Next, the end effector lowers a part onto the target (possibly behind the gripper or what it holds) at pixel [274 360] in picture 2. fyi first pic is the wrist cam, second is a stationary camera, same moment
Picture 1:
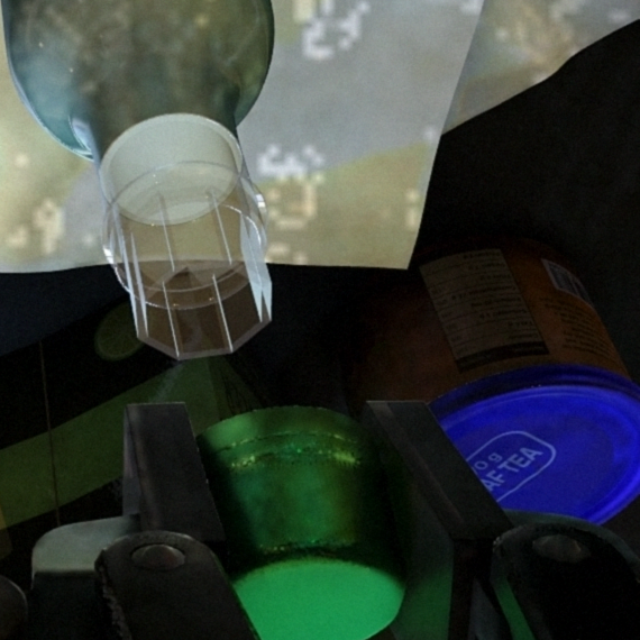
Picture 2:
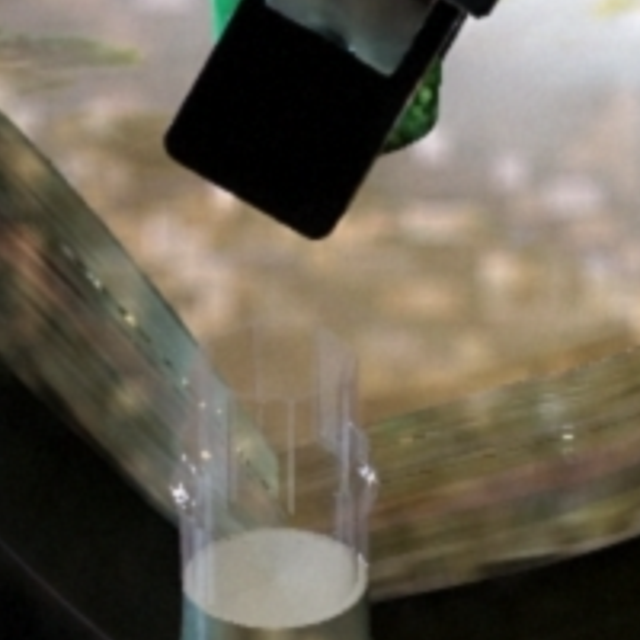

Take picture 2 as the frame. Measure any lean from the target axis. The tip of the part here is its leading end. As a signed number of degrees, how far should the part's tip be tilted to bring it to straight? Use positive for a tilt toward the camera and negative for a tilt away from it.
-3°
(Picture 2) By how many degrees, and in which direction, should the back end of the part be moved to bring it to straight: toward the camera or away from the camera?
3°, toward the camera
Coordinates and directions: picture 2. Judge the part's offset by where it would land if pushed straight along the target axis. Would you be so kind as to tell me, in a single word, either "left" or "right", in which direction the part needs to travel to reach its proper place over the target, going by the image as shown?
left
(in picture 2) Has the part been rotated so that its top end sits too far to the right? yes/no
no
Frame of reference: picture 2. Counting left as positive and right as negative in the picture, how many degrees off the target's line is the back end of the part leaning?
3°
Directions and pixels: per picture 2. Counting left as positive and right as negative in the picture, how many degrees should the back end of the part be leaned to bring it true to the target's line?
-3°
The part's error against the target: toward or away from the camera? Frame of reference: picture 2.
Toward
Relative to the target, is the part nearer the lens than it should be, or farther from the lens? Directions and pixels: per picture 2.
Nearer
